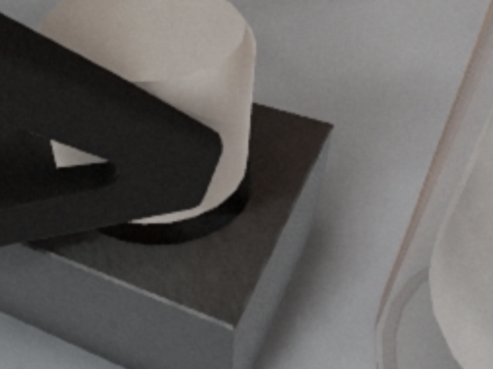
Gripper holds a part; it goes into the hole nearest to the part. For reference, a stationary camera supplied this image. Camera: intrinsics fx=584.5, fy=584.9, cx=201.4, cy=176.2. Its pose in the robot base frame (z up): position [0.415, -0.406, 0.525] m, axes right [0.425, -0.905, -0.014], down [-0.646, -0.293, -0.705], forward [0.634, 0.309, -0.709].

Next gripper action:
Move the part 9.0 mm farther from the camera. Then push it straight in.
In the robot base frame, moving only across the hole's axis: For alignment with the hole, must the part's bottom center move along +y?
yes
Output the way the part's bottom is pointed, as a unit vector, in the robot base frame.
[-0.01, -0.01, -1.00]
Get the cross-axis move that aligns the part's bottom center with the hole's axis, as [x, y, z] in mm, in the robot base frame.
[8.2, 3.9, 0.0]
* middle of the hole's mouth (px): (158, 173)
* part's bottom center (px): (152, 155)
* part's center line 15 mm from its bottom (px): (146, 94)
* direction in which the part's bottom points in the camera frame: [0.01, 0.72, 0.70]
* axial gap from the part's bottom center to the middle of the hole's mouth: 14.0 mm
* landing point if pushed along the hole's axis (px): (156, 202)
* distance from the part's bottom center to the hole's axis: 9.1 mm
